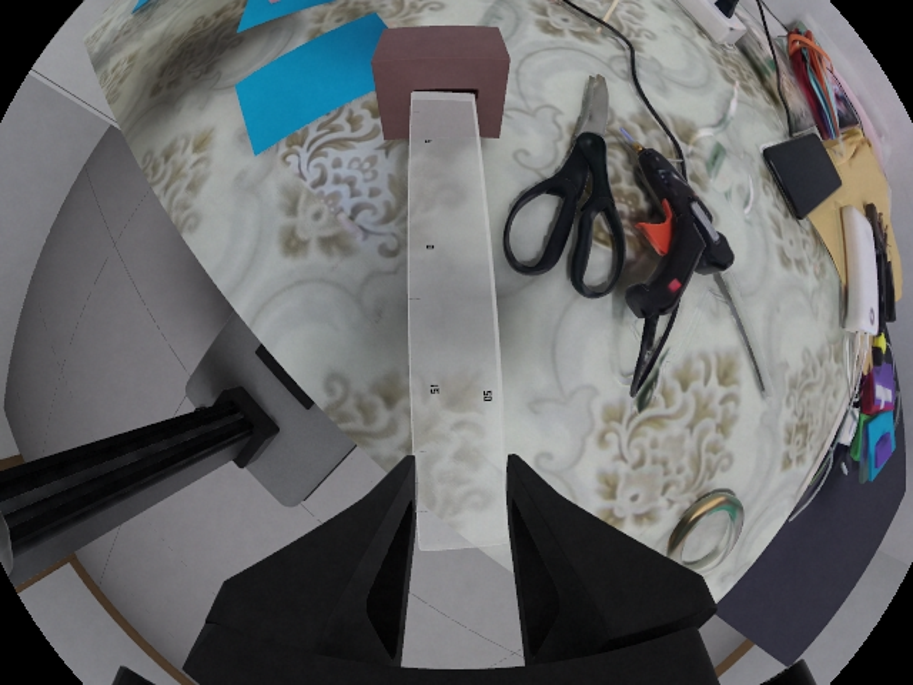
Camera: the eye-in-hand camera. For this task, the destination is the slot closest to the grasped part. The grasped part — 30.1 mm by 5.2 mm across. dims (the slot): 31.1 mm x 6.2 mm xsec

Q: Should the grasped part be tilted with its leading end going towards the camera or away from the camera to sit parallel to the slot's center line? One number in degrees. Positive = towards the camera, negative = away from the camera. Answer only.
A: -8.4
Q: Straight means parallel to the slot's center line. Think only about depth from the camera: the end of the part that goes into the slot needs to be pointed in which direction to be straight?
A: Away from the camera
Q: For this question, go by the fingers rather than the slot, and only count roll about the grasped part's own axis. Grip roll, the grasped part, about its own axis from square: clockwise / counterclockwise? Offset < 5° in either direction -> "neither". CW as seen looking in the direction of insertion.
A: clockwise
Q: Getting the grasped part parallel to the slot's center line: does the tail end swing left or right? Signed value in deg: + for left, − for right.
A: 1.3
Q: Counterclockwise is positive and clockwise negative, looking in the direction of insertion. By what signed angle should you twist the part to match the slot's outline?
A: +4.8°
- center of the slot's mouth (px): (446, 93)
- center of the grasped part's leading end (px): (442, 95)
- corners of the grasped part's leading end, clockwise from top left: (411, 91), (474, 93), (472, 101), (411, 99)
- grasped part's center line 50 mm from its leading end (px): (445, 170)
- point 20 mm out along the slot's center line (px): (446, 114)
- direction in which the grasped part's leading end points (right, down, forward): [-0.05, -0.98, 0.18]
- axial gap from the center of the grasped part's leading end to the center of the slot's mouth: 1.7 mm
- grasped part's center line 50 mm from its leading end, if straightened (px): (442, 158)
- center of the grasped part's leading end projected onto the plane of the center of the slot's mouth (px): (442, 94)
